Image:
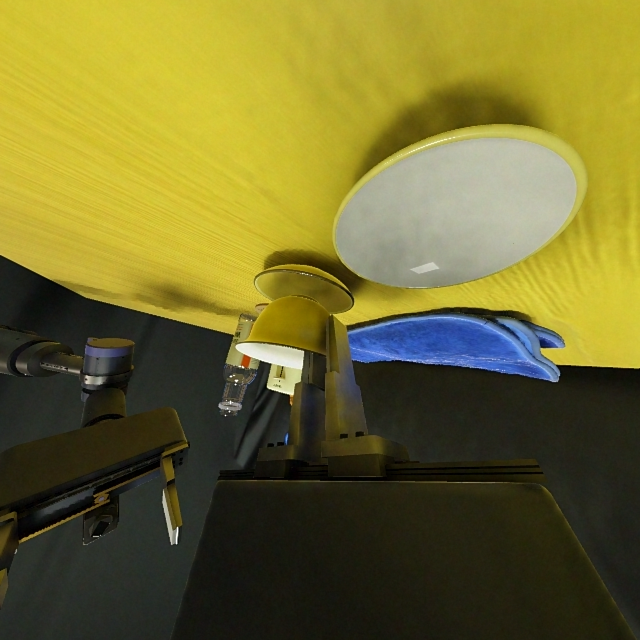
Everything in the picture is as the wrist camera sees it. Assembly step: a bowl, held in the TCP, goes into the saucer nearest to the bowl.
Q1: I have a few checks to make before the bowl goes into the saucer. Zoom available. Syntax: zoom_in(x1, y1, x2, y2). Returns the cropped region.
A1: zoom_in(230, 220, 400, 390)
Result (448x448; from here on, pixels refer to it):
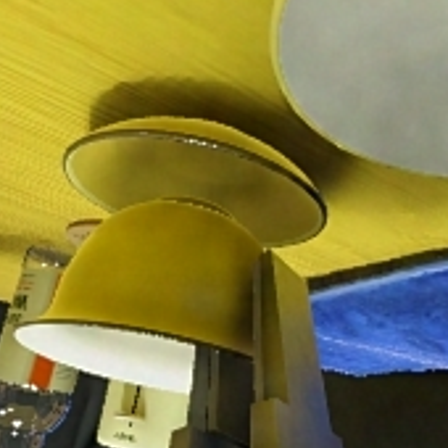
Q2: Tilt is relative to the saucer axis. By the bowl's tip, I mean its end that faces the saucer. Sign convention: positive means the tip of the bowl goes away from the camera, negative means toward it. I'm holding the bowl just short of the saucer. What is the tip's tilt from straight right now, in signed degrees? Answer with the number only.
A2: 8
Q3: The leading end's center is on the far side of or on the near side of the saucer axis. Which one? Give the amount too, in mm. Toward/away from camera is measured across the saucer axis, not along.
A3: Unclear from this view: probably between 6.0 mm to the near side and 6.0 mm to the far side. A closer look or another angle would help.
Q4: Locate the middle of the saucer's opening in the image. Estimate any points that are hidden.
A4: [195, 204]
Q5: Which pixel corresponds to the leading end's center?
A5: [192, 219]
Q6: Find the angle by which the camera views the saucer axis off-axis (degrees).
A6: 69°
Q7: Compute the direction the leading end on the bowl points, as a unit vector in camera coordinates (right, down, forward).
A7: [0.17, -0.91, 0.39]
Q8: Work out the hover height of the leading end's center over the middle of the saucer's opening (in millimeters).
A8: 4.3 mm
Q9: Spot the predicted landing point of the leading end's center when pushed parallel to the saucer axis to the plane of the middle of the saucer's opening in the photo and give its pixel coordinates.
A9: [195, 208]
